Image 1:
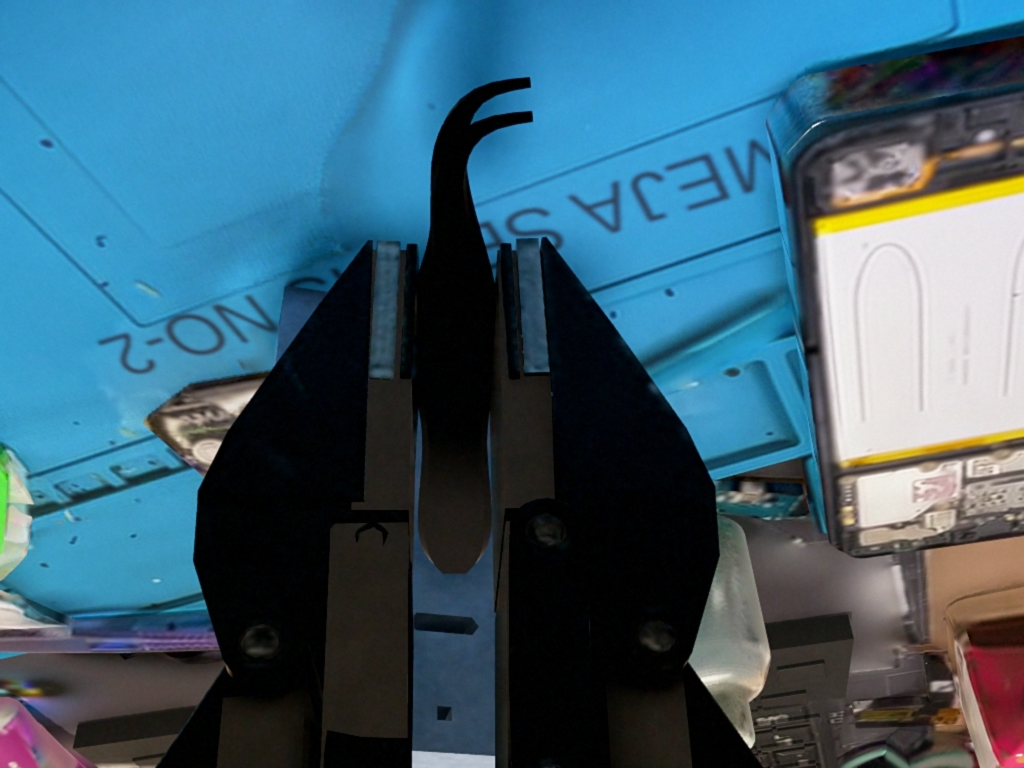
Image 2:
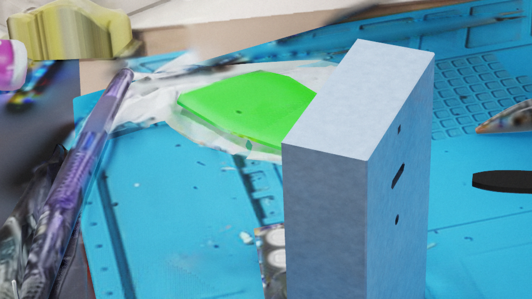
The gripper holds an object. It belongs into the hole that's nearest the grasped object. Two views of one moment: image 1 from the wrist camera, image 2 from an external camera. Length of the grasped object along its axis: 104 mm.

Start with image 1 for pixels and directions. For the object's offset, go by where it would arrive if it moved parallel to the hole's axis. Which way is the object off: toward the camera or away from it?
Toward the camera, 3.3 mm.
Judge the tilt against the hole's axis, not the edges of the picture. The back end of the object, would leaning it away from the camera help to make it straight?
Yes
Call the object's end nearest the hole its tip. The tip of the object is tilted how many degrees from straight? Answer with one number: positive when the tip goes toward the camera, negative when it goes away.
-7.5°
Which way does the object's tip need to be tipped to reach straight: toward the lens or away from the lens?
Toward the lens, by 7.5°.
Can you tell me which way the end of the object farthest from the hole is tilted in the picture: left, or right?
Left
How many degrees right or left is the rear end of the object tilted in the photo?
10.1° left.
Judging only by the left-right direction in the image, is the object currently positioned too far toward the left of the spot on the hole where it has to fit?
Yes
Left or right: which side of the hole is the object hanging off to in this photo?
left
